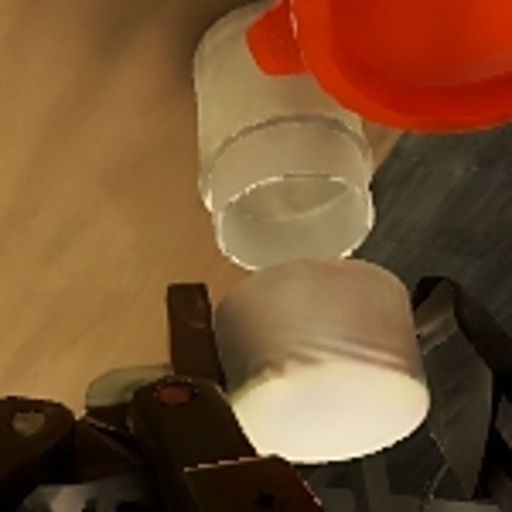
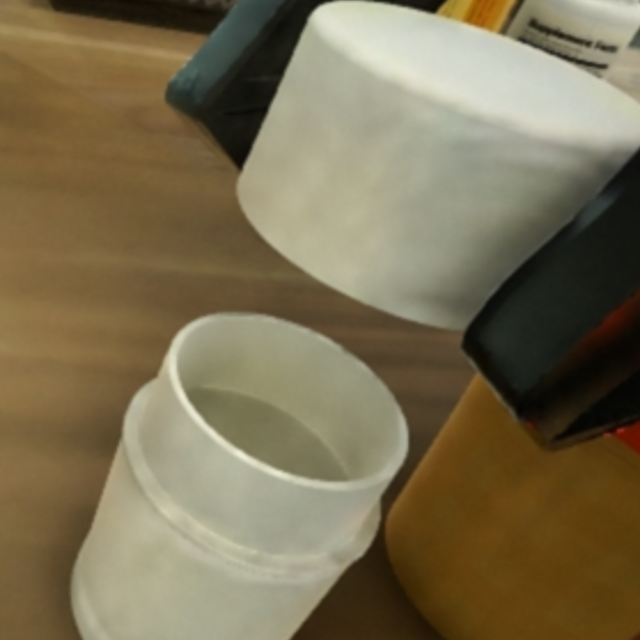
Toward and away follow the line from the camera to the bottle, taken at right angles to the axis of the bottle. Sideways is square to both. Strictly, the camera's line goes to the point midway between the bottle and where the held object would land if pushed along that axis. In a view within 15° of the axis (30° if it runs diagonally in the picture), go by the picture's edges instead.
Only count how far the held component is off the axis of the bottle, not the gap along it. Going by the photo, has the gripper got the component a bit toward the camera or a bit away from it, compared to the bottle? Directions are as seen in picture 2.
A bit away from the camera, 3.0 mm.

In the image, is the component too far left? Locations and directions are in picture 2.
No

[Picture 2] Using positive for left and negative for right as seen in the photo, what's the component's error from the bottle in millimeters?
-1.4 mm
